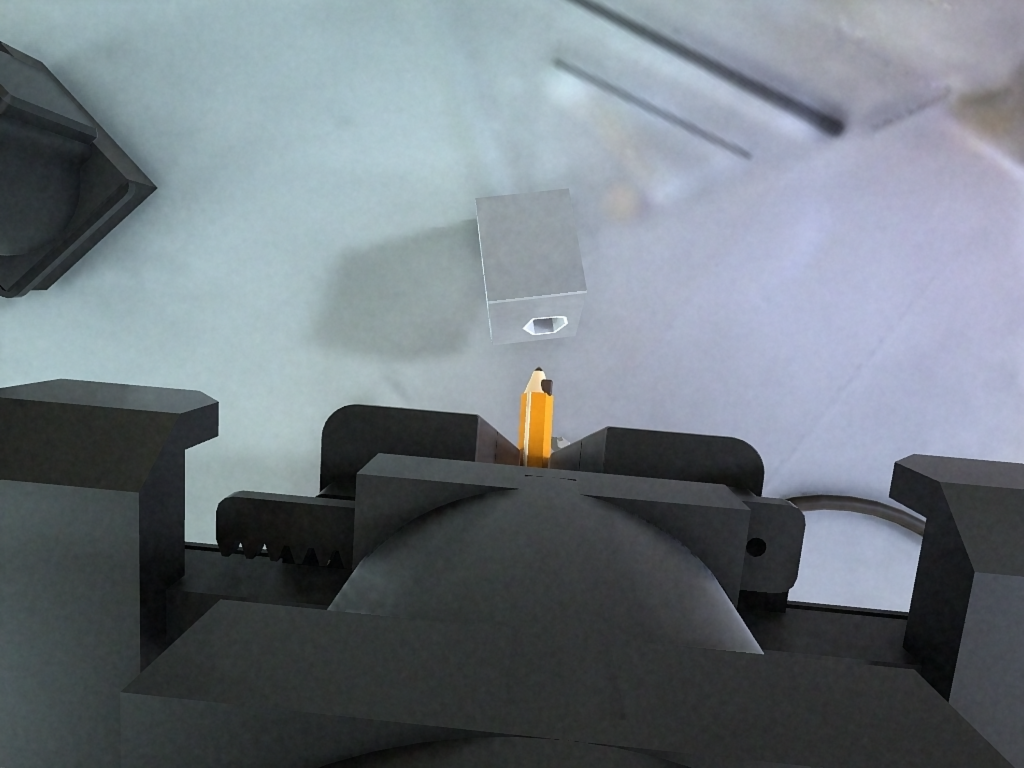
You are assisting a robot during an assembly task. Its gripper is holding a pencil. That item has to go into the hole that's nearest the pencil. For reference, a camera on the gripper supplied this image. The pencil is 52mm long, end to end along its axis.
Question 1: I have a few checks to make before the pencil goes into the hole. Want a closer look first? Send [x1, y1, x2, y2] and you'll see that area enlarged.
[440, 300, 640, 500]
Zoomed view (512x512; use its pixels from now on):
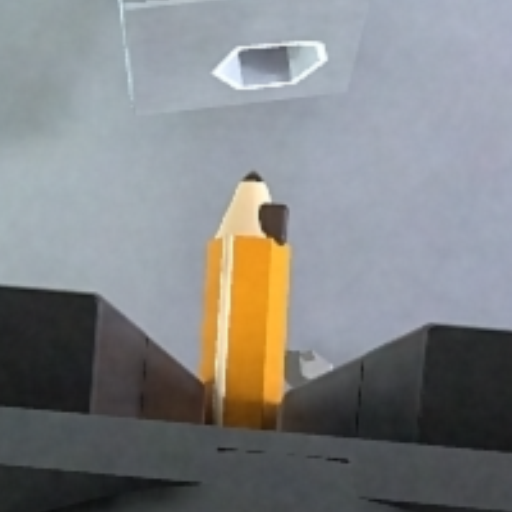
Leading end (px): [254, 164]
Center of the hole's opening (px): [270, 65]
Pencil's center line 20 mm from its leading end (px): [244, 324]
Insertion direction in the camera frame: [-0.12, -0.94, 0.31]
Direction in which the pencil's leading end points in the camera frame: [0.07, -0.97, 0.22]
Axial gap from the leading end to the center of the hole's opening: 15 mm
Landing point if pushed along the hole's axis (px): [238, 54]
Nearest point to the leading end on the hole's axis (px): [286, 173]
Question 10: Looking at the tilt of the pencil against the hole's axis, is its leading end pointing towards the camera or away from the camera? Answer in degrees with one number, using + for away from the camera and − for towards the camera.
-4.3
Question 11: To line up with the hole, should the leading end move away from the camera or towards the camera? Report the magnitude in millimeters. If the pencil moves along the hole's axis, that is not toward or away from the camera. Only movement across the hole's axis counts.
5 mm away
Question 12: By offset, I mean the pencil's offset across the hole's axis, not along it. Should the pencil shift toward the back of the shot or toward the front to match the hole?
Toward the back
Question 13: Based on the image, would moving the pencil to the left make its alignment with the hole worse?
Yes
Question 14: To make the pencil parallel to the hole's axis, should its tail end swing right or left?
Right
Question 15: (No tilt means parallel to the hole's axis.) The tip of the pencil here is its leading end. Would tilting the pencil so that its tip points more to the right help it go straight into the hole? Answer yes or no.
no
